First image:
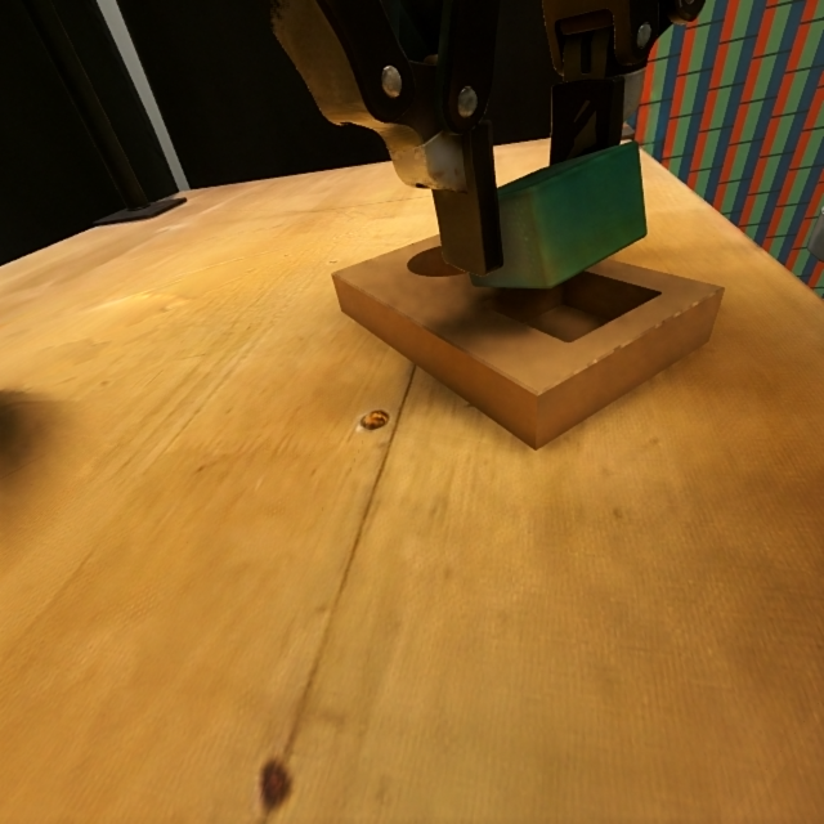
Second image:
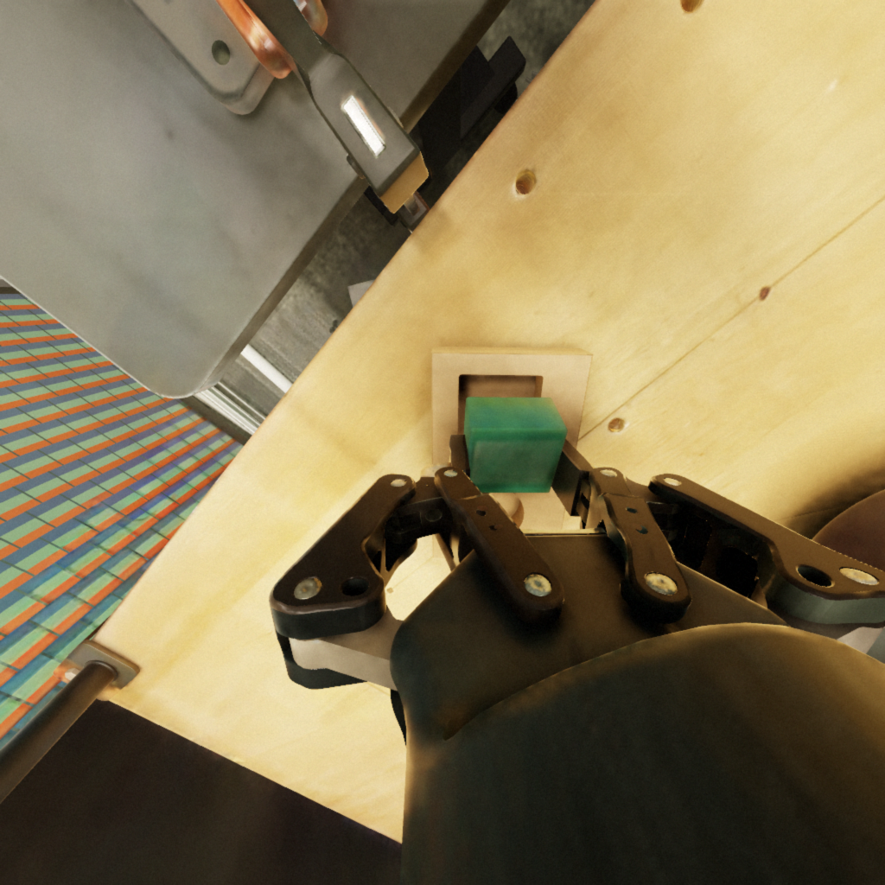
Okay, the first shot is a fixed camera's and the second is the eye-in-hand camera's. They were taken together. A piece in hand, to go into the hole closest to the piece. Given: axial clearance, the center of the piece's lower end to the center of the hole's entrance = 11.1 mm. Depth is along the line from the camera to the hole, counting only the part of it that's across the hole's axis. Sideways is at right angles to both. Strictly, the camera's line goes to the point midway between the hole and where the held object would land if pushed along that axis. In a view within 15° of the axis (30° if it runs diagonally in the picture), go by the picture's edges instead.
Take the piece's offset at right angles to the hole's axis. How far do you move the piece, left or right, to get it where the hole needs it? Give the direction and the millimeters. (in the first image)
5 mm right

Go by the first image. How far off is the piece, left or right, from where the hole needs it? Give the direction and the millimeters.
5 mm left

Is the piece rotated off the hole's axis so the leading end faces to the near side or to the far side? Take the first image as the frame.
near side

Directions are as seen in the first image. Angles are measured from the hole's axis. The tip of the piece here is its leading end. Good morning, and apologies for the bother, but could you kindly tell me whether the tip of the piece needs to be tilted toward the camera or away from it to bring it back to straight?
Away

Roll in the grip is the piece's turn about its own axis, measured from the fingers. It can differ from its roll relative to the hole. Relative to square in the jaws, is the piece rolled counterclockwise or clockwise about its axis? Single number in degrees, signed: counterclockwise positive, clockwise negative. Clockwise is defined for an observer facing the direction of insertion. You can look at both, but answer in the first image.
-1

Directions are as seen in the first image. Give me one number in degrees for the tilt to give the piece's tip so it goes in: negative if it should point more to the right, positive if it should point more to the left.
+13°

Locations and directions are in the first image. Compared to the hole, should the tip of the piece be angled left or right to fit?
Left.

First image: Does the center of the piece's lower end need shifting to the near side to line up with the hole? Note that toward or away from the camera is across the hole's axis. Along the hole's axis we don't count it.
yes
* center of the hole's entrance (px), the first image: (566, 298)
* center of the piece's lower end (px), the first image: (553, 264)
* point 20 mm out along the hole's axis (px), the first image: (571, 235)
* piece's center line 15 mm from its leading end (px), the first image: (544, 215)
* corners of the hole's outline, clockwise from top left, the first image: (478, 304), (565, 265), (664, 292), (568, 343)
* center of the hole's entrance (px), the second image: (498, 412)
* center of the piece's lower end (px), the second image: (503, 428)
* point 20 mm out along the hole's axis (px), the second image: (502, 426)
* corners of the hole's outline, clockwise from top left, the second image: (458, 374), (543, 375), (534, 448), (457, 446)
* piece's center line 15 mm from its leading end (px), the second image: (509, 447)
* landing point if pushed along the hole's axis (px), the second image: (501, 420)
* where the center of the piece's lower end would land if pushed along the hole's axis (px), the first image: (552, 296)
